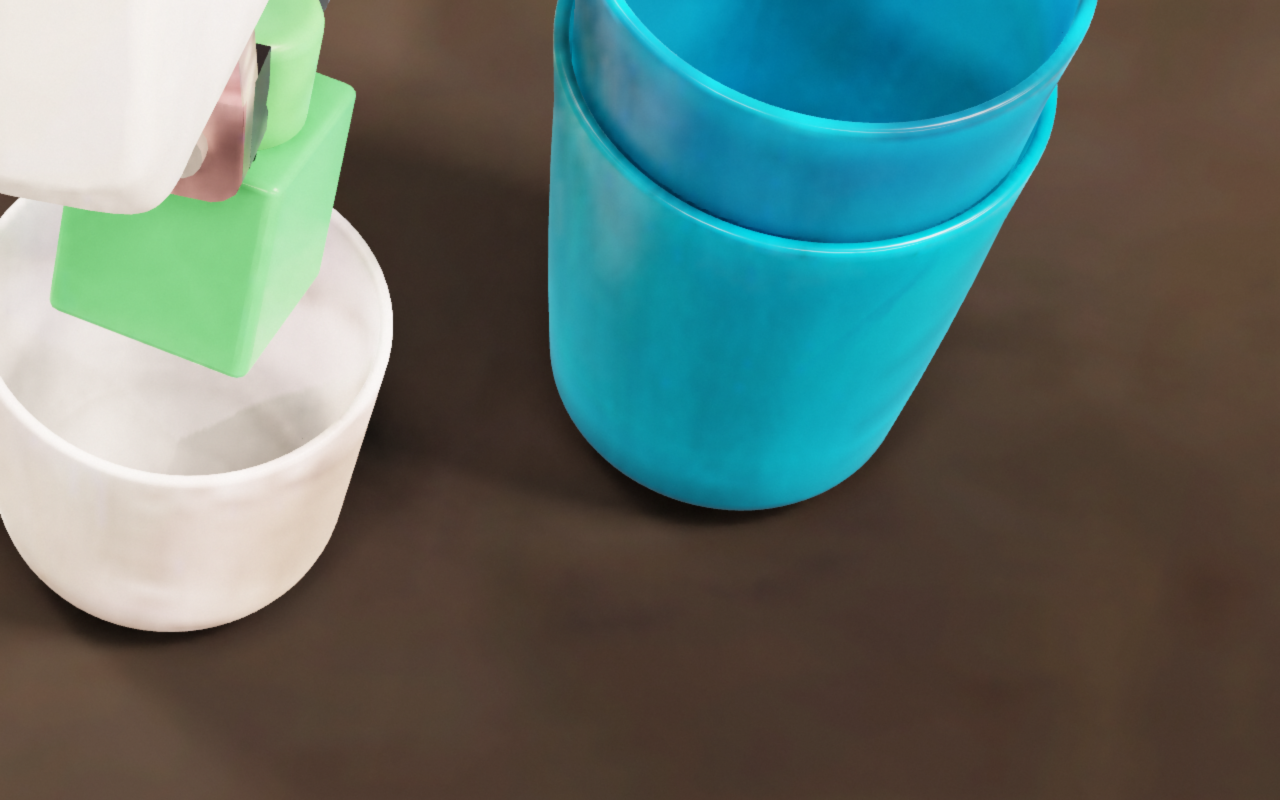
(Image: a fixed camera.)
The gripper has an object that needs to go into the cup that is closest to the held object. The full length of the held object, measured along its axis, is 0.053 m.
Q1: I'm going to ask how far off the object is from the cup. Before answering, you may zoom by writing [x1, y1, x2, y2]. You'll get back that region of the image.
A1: [10, 0, 600, 590]
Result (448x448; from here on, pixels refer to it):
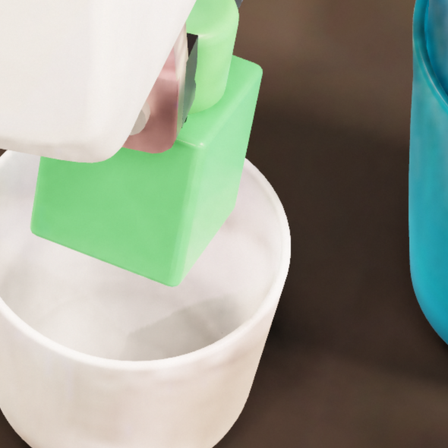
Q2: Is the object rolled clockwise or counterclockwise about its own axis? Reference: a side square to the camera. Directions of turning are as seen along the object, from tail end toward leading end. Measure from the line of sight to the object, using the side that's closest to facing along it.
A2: clockwise
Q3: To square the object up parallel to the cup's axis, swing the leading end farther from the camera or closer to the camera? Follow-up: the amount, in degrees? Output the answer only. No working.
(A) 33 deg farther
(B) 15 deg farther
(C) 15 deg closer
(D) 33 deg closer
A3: B
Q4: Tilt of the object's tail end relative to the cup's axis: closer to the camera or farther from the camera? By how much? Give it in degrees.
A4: farther, 15 deg
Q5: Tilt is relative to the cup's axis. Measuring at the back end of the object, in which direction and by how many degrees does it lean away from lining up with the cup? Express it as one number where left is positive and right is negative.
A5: -5°
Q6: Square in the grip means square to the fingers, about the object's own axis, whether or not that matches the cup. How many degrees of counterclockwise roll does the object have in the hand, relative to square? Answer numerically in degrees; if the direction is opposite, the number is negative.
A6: -7
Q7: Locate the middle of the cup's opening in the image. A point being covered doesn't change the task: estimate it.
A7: [130, 235]
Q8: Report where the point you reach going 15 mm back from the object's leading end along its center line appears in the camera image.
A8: [144, 160]
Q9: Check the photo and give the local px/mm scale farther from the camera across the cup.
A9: 4.1
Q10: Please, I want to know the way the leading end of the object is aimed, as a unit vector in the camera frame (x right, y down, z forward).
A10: [-0.21, 0.76, 0.61]
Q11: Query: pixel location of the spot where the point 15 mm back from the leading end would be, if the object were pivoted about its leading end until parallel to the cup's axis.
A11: [136, 173]
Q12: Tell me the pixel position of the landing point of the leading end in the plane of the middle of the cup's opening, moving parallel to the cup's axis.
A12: [132, 236]
